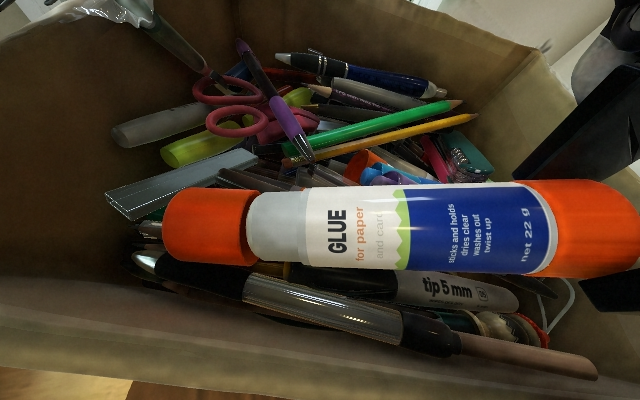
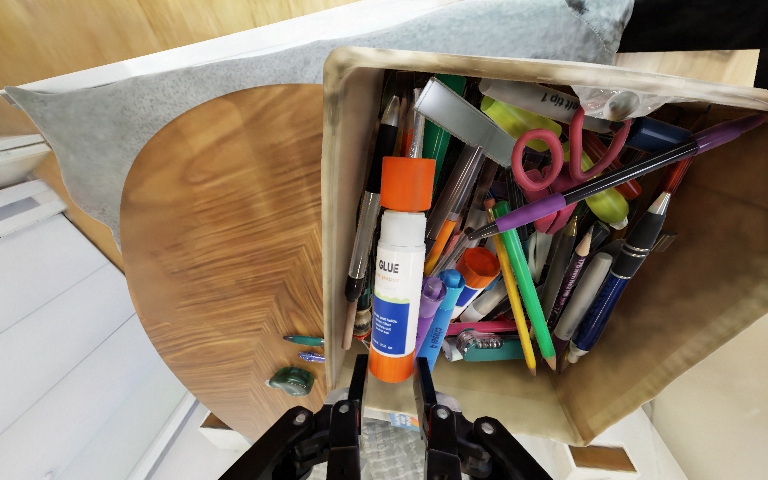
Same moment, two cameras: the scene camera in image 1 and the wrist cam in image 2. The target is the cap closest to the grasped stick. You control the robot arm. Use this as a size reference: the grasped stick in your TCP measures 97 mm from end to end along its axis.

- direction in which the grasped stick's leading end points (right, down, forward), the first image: [-0.98, 0.04, 0.19]
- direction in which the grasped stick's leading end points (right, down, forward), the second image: [0.06, -0.98, -0.17]
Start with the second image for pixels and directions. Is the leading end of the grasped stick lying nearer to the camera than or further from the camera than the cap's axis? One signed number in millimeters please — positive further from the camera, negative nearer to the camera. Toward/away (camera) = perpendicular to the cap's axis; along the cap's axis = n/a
-1.5
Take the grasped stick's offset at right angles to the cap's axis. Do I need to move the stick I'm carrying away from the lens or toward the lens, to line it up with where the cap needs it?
I need to move it away from the lens.
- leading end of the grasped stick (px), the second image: (404, 210)
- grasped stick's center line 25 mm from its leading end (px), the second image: (401, 255)
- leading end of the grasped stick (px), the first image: (260, 225)
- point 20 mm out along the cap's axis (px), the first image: (309, 229)
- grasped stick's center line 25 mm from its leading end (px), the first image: (328, 224)
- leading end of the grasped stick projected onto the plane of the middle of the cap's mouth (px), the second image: (404, 206)
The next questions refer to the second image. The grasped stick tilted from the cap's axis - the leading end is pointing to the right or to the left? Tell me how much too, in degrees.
0°
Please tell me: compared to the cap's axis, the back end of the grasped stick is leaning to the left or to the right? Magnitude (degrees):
0°
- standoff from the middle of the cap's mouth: 2.4 mm
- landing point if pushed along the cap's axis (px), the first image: (254, 225)
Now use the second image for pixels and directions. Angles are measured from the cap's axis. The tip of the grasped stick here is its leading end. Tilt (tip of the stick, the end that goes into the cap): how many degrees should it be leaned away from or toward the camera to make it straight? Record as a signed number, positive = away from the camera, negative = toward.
-8°
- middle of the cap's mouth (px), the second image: (404, 206)
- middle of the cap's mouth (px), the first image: (255, 227)
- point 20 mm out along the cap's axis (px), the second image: (402, 240)
